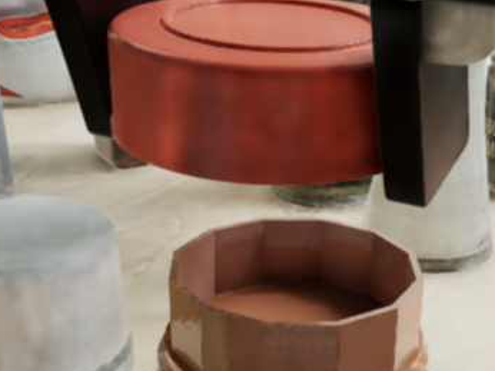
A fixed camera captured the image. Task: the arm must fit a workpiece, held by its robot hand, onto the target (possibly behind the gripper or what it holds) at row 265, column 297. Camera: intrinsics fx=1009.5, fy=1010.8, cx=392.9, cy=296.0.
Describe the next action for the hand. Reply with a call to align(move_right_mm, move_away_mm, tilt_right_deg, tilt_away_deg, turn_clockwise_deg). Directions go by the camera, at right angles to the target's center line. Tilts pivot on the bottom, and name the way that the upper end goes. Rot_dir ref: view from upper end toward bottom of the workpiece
align(4.9, 2.5, 0, 1, 0)
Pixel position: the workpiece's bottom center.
[272, 129]
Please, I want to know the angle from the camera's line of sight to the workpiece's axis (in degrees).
71.3
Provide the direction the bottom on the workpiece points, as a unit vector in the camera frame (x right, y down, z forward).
[-0.07, 0.88, 0.46]
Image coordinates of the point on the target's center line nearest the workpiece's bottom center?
[300, 126]
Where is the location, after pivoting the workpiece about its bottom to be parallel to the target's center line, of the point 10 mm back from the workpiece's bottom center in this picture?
[273, 74]
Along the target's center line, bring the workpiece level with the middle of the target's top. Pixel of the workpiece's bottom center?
[272, 270]
